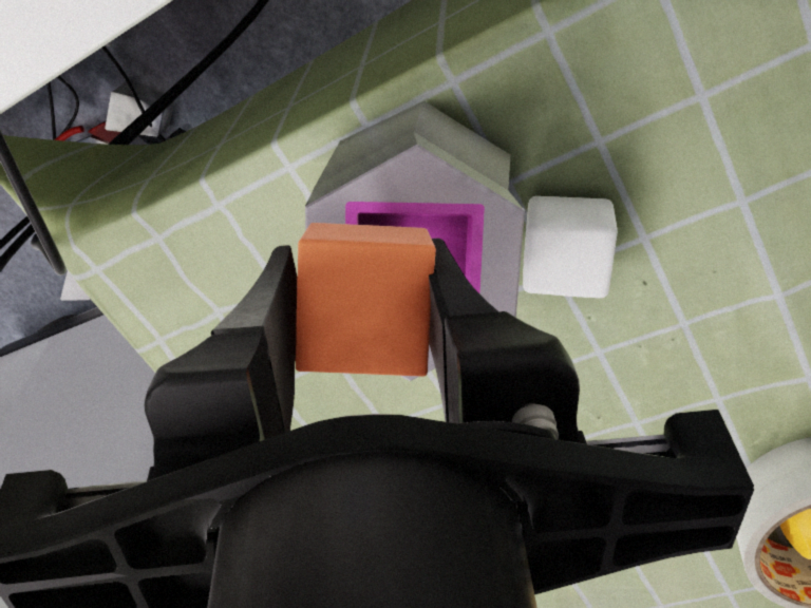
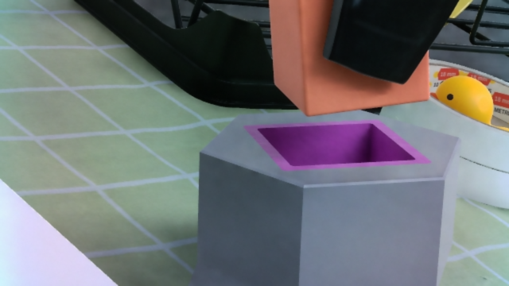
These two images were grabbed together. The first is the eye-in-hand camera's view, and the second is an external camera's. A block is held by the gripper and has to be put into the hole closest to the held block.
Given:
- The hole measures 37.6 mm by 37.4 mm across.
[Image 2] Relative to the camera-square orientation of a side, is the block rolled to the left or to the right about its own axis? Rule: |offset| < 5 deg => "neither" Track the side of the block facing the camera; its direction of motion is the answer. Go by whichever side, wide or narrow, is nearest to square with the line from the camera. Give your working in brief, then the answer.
Across its leading end, its midline runs from (289, 101) to (409, 85)
Square to the camera, that would run from (286, 96) to (412, 90)
So it's rolled about 17° to the right
Final answer: Right
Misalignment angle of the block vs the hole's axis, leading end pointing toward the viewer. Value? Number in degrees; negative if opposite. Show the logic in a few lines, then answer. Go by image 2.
If it were straight, the block would be seen about 75° from end-on
It's seen about 74° from end-on
Its back end leans 75 - 74 = 1° toward the viewer, so its leading end points away from the viewer
Final answer: -1
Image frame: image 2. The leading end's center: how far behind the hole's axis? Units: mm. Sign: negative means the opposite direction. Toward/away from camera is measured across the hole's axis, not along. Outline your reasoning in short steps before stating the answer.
Image 2: leading end at (349, 93), hole at (334, 143)
Image 1: leading end at (366, 282), hole at (413, 269)
Let g be the gap along the axis, d the offset away from image 2's camera, and s the offset to the right in image 2
s ≈ 3.7 mm
In image 2 it looks 14.3 mm out along the axis: 0.96 g + 0.29 d = 14.3
In image 1 it looks -14.6 mm across the axis (right is positive): 0.88 d - 0.47 s = -14.6
Solving: g = 19.3 mm, d = -14.6 mm
Final answer: -14.6
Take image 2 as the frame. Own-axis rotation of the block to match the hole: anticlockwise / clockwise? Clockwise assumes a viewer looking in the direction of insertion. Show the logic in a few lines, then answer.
Across its leading end, its midline runs from (289, 101) to (409, 85)
Matched to the hole, that would run from (289, 101) to (408, 84)
So it's rolled about 2° clockwise
Final answer: Anticlockwise
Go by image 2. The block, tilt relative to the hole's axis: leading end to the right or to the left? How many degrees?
Right, 6 deg
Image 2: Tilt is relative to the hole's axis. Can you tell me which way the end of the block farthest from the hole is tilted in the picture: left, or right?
Left
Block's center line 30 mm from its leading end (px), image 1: (365, 305)
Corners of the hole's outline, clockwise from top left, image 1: (356, 212), (473, 214), (467, 323), (356, 322)
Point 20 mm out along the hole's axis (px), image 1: (416, 288)
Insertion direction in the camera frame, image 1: [-0.03, -0.33, 0.94]
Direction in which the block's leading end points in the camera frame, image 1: [-0.04, -0.23, 0.97]
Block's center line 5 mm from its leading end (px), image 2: (348, 76)
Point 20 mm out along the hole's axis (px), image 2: (337, 77)
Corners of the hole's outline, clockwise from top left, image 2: (256, 128), (371, 123), (417, 159), (291, 166)
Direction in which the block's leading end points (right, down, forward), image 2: [0.07, 0.95, 0.31]
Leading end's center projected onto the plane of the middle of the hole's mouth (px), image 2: (345, 159)
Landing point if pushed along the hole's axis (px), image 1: (368, 264)
